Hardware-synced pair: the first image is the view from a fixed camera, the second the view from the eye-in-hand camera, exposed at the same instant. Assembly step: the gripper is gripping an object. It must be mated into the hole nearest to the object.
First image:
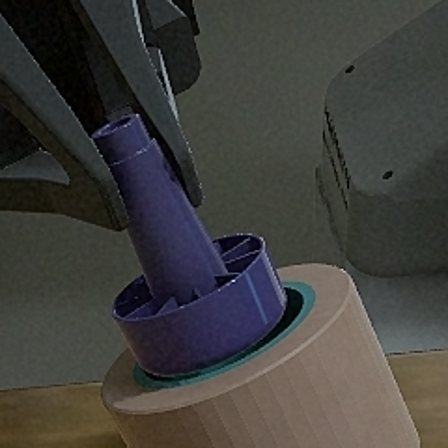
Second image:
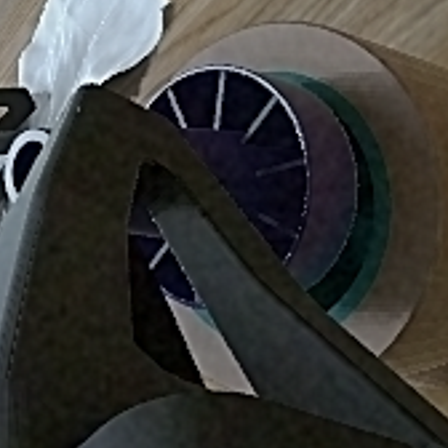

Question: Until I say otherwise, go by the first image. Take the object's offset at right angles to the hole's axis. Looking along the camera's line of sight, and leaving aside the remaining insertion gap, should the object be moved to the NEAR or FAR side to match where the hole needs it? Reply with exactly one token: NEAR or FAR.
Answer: FAR

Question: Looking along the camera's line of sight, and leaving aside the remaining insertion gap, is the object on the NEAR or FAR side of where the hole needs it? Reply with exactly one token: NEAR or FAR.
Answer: NEAR

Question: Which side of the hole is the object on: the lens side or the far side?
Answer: the lens side

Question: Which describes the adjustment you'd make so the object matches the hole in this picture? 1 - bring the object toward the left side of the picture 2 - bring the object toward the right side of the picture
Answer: 2

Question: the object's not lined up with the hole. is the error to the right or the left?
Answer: to the left
